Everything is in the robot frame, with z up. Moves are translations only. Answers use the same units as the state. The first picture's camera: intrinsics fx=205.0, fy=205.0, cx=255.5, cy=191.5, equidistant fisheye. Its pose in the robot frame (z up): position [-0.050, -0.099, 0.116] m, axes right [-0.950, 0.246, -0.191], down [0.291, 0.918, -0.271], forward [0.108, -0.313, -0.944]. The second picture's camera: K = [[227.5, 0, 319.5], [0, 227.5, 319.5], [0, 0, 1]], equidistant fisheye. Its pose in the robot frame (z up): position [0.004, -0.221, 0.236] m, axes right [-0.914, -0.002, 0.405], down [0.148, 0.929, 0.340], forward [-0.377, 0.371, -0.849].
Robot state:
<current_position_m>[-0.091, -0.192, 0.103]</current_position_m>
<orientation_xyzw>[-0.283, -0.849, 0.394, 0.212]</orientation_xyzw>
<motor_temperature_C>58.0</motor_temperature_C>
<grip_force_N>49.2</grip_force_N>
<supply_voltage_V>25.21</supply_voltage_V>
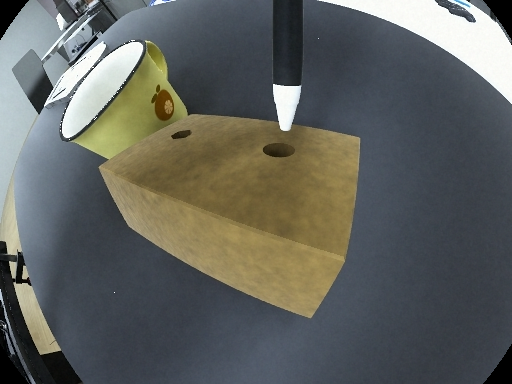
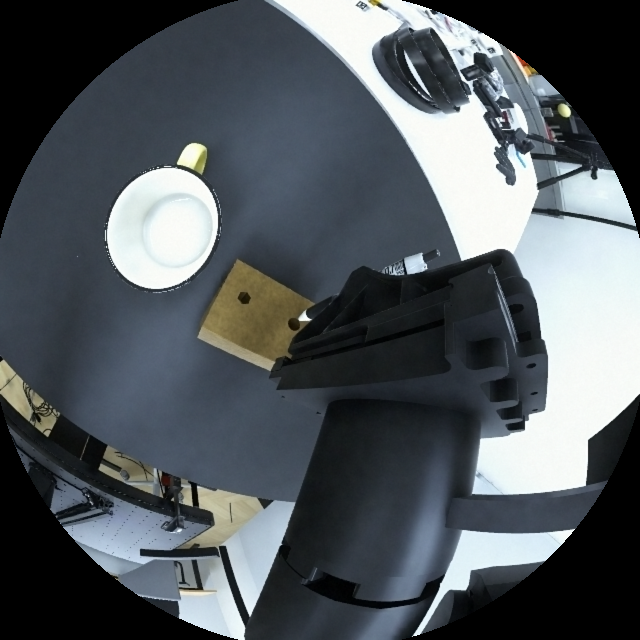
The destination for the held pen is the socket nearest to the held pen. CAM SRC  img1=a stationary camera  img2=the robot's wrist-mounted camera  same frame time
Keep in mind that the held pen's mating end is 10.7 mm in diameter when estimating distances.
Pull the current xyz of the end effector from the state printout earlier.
[-0.091, -0.192, 0.103]

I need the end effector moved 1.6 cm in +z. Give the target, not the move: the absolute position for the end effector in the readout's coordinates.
[-0.091, -0.192, 0.119]

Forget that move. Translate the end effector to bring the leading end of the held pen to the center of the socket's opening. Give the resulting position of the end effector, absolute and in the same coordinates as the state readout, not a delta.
[-0.086, -0.186, 0.099]
